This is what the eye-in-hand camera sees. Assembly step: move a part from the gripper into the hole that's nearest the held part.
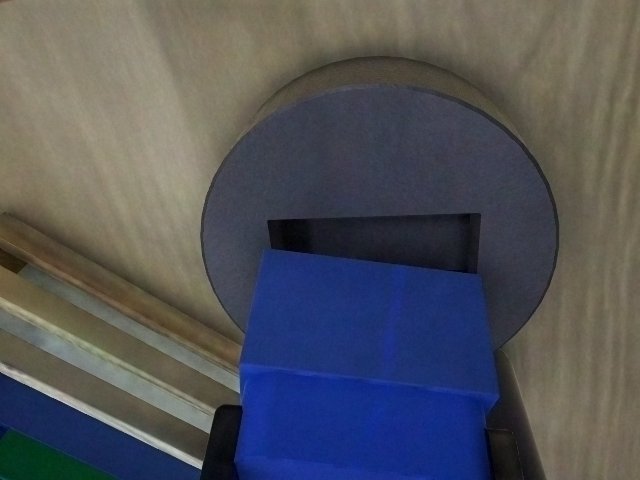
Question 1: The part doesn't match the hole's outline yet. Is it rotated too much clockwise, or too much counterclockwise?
It's rotated too much clockwise.

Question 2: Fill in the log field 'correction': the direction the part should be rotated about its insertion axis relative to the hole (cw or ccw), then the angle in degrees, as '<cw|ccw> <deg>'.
ccw 11

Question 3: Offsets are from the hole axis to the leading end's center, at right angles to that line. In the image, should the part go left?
No

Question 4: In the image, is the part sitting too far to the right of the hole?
No

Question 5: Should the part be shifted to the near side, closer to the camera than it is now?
Yes

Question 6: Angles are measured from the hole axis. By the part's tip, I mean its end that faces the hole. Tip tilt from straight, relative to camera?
15° toward the camera.

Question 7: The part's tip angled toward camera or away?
toward
